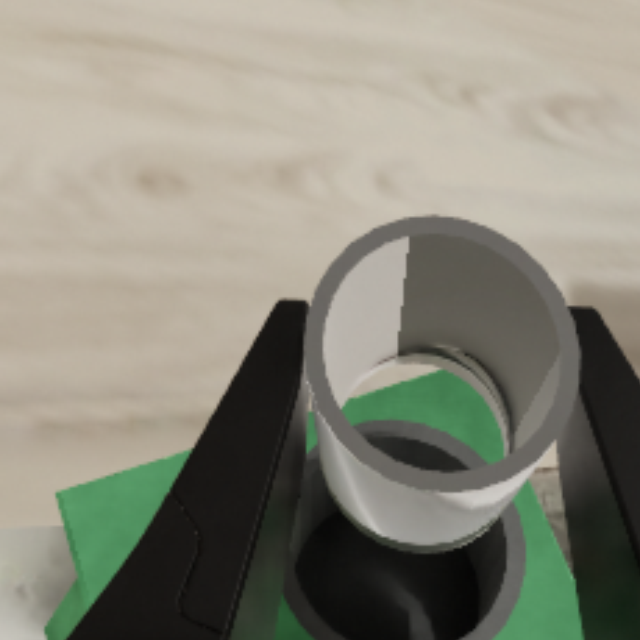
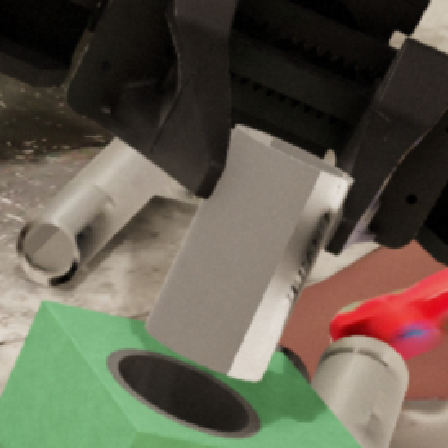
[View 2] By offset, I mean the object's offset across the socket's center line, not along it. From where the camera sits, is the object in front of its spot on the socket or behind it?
in front
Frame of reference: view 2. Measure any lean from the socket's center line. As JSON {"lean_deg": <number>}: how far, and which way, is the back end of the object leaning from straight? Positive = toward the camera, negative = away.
{"lean_deg": -10}
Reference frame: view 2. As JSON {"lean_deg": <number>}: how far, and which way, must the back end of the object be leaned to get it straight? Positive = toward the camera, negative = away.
{"lean_deg": 10}
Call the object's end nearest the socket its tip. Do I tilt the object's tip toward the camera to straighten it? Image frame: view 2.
No.
